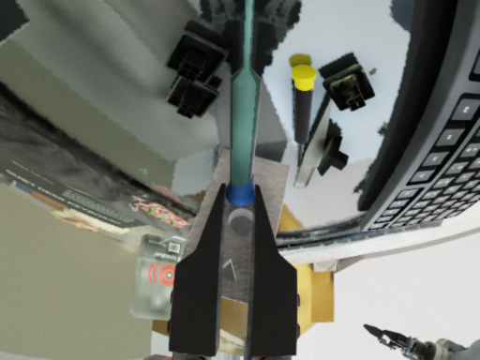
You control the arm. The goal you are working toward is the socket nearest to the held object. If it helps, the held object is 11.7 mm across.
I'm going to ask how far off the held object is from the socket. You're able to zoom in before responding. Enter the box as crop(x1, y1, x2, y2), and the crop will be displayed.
crop(130, 120, 310, 300)
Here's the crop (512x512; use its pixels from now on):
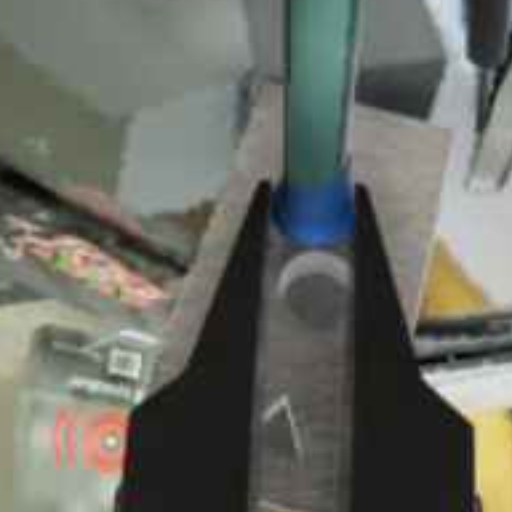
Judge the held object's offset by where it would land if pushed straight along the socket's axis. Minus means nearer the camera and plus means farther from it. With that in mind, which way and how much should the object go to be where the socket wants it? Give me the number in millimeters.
-4.4 mm
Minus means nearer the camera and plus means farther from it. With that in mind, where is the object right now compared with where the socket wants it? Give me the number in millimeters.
+4.4 mm
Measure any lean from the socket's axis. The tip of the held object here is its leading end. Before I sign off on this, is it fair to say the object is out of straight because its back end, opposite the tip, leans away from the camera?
Yes
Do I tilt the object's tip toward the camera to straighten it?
No.
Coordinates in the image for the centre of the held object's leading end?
[313, 214]
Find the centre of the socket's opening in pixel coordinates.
[317, 287]
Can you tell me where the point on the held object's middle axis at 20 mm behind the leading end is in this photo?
[319, 104]
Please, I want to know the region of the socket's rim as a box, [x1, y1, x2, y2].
[278, 250, 355, 324]
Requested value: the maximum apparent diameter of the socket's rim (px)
78
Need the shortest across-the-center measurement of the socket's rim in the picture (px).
74
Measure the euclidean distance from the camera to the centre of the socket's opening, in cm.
10.2 cm
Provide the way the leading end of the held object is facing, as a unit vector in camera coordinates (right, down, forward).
[-0.03, 0.67, 0.74]
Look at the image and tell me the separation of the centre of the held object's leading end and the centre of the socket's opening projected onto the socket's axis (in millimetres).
18.4
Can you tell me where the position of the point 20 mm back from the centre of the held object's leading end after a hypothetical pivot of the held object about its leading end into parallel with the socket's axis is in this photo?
[319, 138]
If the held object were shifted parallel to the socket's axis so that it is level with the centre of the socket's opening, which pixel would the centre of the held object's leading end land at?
[309, 260]
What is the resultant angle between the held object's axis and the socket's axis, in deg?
14
